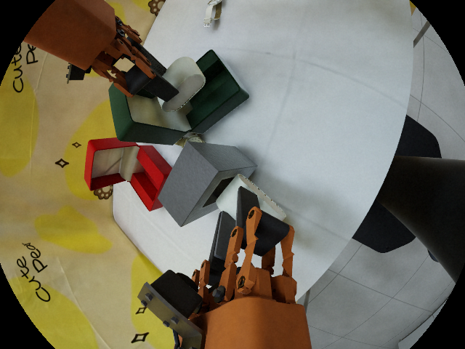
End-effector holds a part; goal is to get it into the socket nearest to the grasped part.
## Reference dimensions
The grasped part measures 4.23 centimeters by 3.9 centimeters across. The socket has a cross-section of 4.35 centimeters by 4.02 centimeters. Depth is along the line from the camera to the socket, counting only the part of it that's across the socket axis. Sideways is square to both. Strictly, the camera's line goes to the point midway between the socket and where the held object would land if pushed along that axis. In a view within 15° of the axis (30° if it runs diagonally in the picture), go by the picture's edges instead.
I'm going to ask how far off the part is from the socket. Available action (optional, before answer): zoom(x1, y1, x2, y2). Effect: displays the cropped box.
zoom(160, 140, 260, 240)
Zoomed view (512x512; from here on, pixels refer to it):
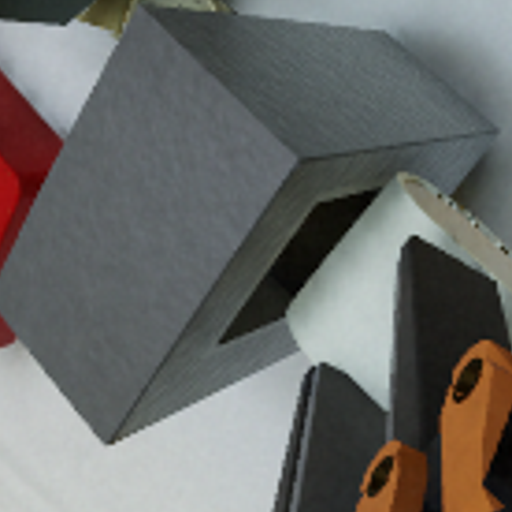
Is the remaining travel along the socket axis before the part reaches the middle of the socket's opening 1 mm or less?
Yes
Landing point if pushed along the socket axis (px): (347, 238)
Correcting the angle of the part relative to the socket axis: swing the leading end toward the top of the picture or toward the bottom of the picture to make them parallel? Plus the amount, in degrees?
1° up
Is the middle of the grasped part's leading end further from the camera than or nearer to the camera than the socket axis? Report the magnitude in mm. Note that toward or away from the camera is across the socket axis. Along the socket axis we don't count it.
Can't tell exactly from this view: somewhere between 1.0 mm nearer and 13.0 mm further. I'd look again from closer, or from another side.
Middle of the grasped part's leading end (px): (347, 238)
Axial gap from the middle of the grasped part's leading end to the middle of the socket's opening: 0.0 mm
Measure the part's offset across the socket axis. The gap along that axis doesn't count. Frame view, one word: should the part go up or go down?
down
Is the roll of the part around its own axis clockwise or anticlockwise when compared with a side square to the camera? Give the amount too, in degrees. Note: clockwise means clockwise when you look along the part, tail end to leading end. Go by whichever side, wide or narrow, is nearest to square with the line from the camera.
16° anticlockwise
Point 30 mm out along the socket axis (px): (402, 355)
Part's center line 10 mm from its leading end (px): (377, 266)
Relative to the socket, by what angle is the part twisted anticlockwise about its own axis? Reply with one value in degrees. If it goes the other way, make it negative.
-9
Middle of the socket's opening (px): (309, 263)
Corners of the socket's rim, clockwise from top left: (315, 203), (399, 182), (304, 308), (212, 348)
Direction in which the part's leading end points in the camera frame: [-0.71, -0.64, 0.28]
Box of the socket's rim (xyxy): [212, 182, 399, 348]
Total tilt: 1°
